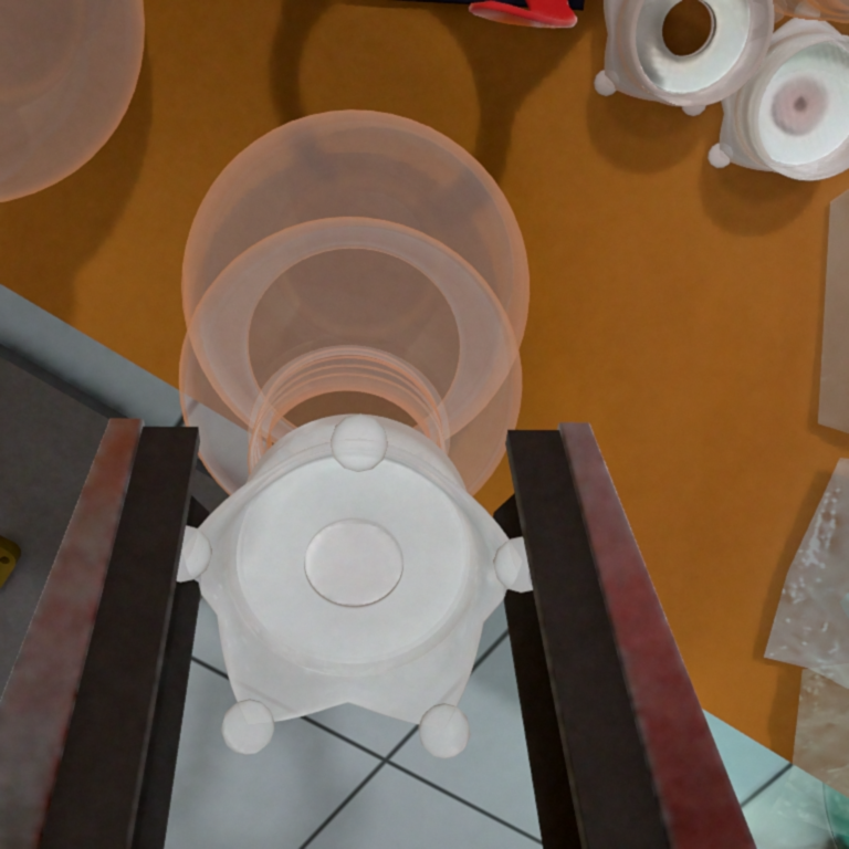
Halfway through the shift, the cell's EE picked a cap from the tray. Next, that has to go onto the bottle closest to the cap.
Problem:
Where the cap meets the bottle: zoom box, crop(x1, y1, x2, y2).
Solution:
crop(130, 250, 640, 760)
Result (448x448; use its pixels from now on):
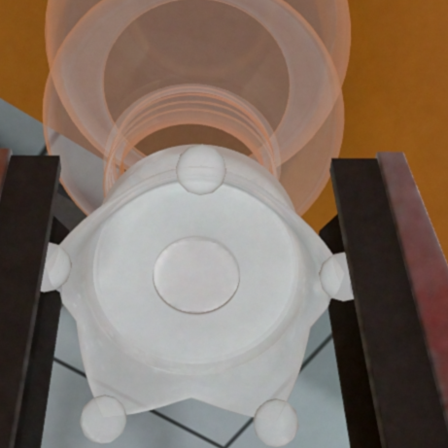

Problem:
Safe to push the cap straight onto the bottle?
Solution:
No. Tilt the cap's rear end 9° away from the camera, pivoting on its leading end. Shift the cap 2 mm left and 2 mm away from the camera. Then push it straight on.
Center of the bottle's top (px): [190, 192]
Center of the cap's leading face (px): [197, 241]
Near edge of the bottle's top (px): [193, 113]
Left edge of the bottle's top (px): [103, 188]
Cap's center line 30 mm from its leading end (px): [194, 319]
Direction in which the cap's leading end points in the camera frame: [-0.05, -0.30, 0.95]
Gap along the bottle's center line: 23 mm
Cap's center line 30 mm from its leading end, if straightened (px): [194, 345]
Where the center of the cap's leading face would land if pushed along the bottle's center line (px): [200, 184]
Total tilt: 9°
